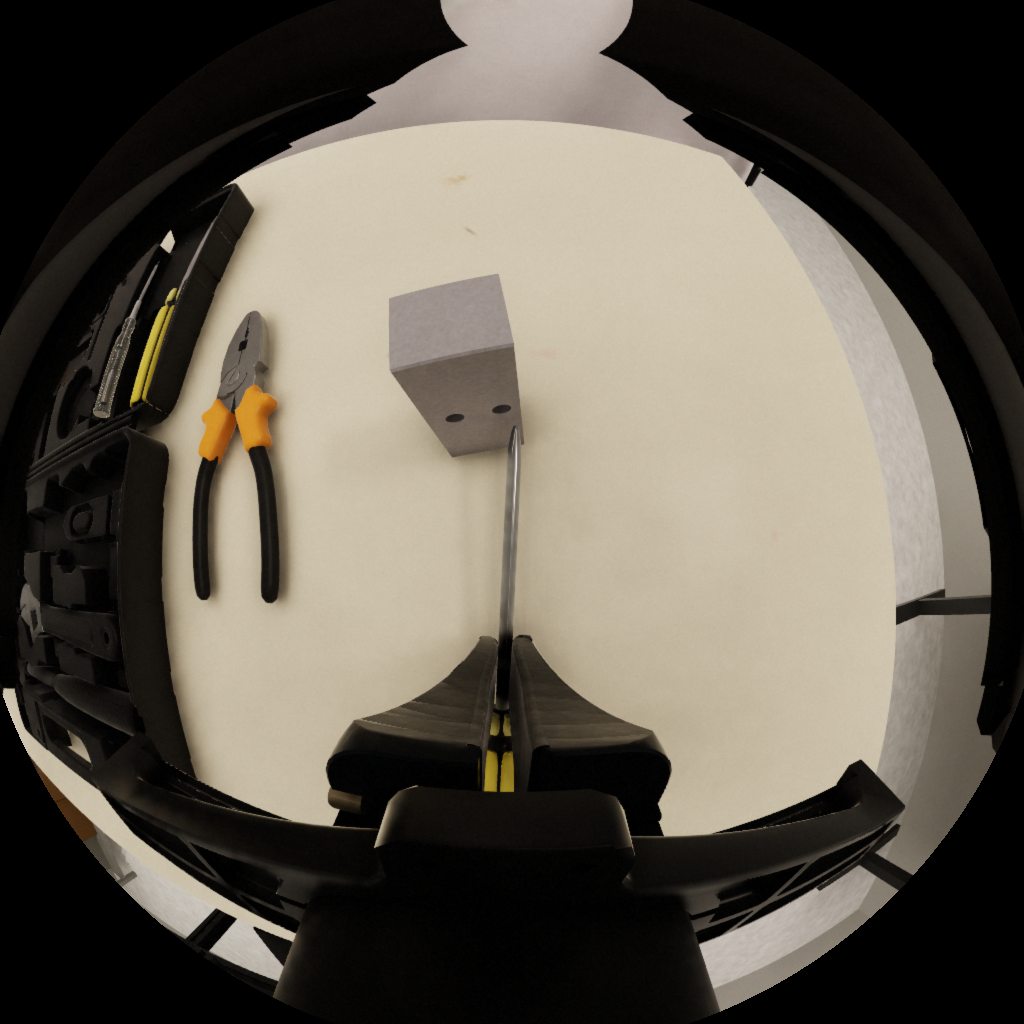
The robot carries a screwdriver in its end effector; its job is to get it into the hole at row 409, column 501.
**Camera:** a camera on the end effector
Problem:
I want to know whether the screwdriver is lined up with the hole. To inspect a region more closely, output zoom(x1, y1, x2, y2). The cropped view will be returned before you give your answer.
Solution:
zoom(440, 400, 580, 540)
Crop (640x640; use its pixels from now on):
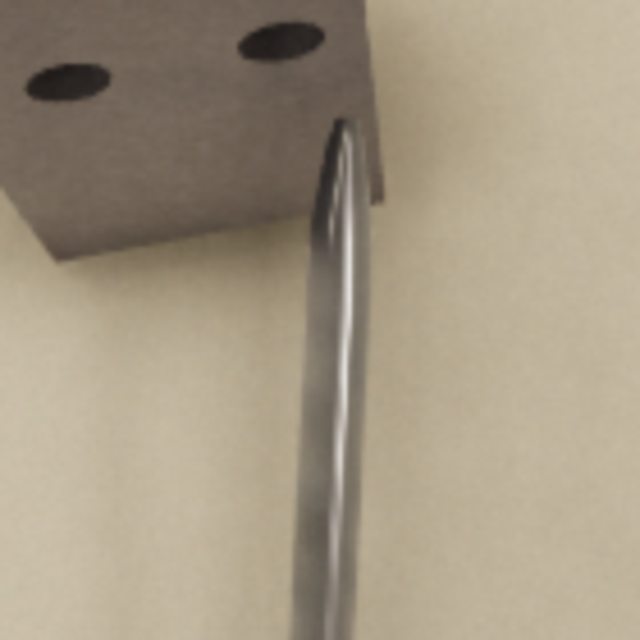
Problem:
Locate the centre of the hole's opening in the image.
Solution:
[281, 42]
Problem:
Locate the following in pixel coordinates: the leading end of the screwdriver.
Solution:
[346, 120]
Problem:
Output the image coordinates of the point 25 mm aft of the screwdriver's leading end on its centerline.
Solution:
[329, 468]
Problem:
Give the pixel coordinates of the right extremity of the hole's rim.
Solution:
[325, 34]
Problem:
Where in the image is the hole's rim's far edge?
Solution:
[285, 60]
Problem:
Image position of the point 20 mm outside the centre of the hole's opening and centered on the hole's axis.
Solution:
[329, 324]
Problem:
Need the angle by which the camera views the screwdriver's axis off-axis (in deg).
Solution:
73 deg
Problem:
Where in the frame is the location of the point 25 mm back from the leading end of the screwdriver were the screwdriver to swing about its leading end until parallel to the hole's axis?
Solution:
[407, 458]
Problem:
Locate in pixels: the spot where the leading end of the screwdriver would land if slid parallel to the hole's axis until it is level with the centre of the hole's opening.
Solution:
[340, 89]
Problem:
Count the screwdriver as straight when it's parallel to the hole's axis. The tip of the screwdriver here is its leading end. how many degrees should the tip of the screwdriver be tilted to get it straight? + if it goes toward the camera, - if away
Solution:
-5°
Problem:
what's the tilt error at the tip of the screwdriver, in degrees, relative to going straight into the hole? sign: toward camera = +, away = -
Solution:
+5°
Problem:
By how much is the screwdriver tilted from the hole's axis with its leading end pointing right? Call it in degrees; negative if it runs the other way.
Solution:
+12
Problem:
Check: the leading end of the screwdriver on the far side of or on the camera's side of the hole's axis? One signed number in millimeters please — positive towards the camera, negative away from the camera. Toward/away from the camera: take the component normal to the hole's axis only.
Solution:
-9.4
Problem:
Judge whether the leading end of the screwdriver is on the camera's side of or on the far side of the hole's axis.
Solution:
Far side
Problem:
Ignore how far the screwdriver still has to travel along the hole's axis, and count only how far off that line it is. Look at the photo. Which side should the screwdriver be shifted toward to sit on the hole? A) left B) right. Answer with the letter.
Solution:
A
